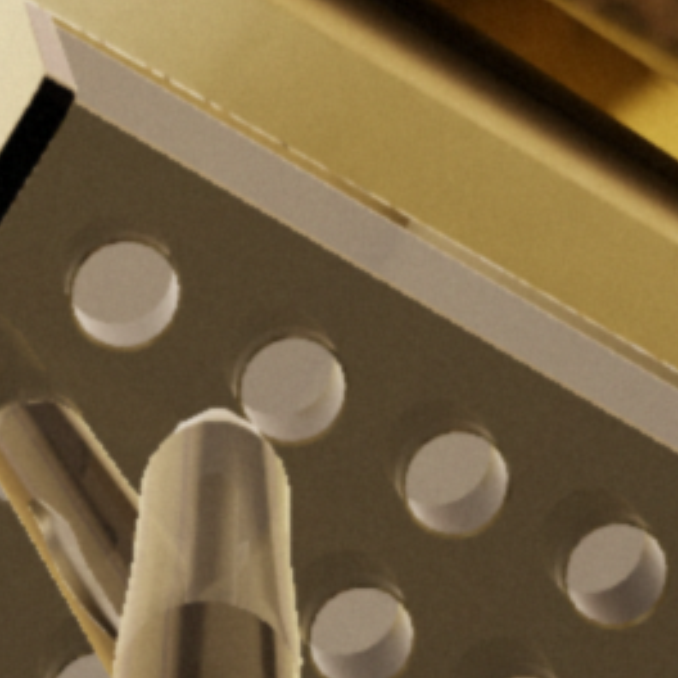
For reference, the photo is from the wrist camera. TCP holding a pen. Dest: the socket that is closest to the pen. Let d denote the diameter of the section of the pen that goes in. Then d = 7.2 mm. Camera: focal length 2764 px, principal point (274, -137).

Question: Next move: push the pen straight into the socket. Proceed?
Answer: No. Tilt the pen's back end 8° right, pivoting on its leading end. Move the pen 6.7 mm down in the image. Then slide it straight in.
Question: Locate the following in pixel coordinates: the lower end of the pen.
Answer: (217, 428)
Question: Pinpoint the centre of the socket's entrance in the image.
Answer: (125, 294)
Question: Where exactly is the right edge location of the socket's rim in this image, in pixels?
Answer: (178, 292)
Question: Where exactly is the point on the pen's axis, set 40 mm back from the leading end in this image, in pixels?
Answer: (210, 602)
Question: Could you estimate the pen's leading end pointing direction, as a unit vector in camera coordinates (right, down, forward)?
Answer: [-0.01, -0.07, 1.00]
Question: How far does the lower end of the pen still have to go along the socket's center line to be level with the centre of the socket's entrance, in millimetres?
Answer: Hard to tell when looking along the axis: probably 48 to 78 mm. A side view would help.
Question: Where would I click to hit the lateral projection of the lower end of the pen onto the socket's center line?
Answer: (210, 513)
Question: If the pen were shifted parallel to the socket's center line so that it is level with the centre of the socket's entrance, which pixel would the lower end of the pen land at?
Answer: (130, 230)
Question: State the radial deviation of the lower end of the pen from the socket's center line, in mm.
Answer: 6.7 mm
